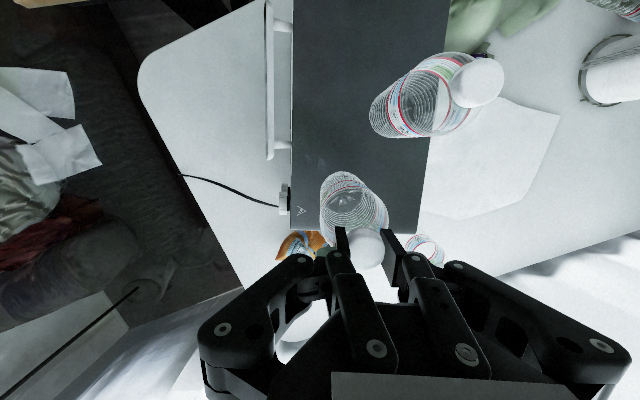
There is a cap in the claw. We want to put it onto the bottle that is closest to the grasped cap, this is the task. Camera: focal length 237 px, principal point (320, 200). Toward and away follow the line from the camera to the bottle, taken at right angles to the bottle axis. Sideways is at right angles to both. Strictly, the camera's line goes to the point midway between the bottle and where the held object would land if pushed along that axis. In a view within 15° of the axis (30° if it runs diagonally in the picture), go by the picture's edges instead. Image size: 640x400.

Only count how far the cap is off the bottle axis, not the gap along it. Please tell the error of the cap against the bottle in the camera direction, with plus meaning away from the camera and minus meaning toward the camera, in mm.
-4 mm
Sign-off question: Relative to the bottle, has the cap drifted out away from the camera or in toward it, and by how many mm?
In toward the camera, 4 mm
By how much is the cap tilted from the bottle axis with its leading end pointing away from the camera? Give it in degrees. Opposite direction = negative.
-9
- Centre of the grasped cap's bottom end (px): (362, 244)
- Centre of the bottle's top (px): (360, 237)
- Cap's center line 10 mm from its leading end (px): (364, 253)
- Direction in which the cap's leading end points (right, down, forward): [0.01, -0.40, 0.92]
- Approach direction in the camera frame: [0.01, -0.24, 0.97]
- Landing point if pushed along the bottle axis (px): (358, 233)
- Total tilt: 10°
